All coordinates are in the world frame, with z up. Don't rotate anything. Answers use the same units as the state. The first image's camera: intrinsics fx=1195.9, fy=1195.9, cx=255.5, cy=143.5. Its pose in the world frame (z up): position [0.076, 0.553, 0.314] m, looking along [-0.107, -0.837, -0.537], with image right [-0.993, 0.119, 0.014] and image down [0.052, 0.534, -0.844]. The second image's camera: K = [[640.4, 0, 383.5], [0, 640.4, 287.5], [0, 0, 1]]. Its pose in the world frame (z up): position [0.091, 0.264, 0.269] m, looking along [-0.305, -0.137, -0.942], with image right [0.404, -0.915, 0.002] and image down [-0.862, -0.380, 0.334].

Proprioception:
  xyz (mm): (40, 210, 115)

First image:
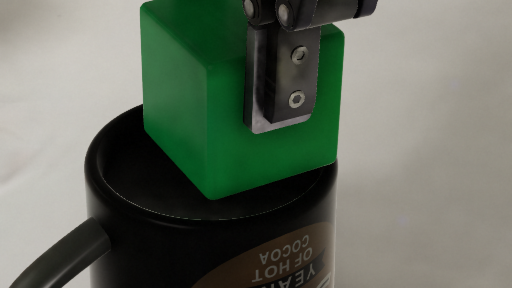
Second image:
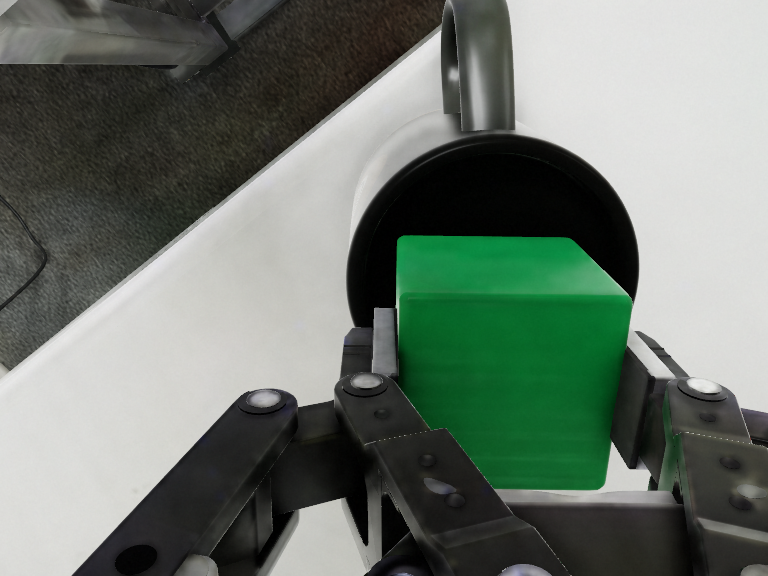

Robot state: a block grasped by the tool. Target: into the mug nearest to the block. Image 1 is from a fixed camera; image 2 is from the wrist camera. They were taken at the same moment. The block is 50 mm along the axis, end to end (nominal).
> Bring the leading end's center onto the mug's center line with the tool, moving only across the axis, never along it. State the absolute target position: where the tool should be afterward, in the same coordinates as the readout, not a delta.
(49, 210, 115)
